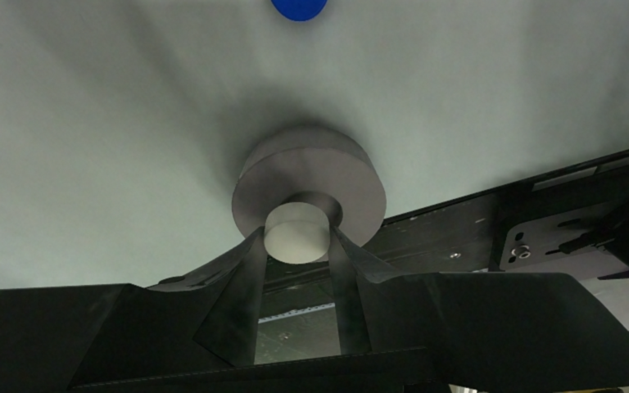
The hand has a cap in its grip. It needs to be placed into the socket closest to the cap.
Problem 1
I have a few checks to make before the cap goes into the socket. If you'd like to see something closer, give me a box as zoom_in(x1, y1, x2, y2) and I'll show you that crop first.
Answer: zoom_in(200, 110, 360, 270)
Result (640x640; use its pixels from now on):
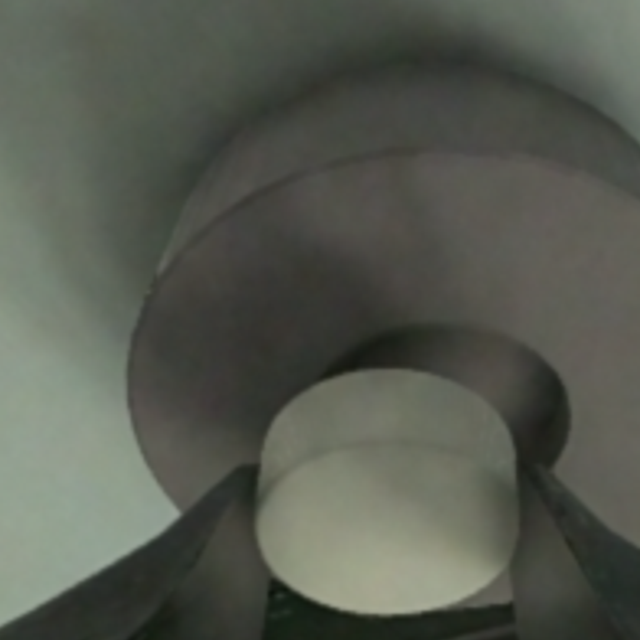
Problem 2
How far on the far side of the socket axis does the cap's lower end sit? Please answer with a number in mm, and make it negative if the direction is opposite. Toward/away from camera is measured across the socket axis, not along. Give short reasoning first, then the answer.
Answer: Leading end at [389, 464], socket at [439, 428]
Gap along the axis ≈ 7.1 mm
Pushed straight in, it lands at [390, 435]
Its miss has a component of 7.6 px to the far side
Scale that way ≈ 4.12 px/mm
Offset = 7.6 / 4.12 = 1.8 mm
=> 1.8
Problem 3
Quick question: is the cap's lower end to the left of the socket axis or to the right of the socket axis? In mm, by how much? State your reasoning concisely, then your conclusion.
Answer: Leading end at [389, 464], socket at [439, 428]
Gap along the axis ≈ 7.1 mm
Pushed straight in, it lands at [390, 435]
Its miss has a component of 48.4 px left
Scale that way ≈ 5.65 px/mm
Offset = 48.4 / 5.65 = 8.6 mm
=> 8.6 mm left
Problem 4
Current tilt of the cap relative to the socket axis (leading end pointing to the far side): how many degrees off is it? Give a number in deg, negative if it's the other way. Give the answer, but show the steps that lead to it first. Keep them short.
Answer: Leading end at [389, 464]
10 mm back along its center line: [388, 509]
If it were straight, that would be at [388, 509]
The difference has a component of 0.0 px to the far side
At about 4.17 px/mm, that's 0.0 / 4.17 = 0.0 mm
Its rear end leans asin(0.0 / 10) = 0° that way
=> 0
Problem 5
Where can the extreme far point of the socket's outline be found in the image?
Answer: [436, 516]
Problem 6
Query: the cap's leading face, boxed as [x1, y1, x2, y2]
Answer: [263, 368, 514, 546]
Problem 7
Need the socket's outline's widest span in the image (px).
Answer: 265
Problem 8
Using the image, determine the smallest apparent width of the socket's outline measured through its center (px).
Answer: 194
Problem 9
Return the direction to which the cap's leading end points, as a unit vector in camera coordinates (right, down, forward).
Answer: [-0.04, -0.61, 0.79]
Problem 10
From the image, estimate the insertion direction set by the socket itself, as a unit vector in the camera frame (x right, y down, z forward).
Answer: [-0.04, -0.61, 0.79]
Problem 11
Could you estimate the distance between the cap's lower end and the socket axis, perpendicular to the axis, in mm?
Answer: 8.8
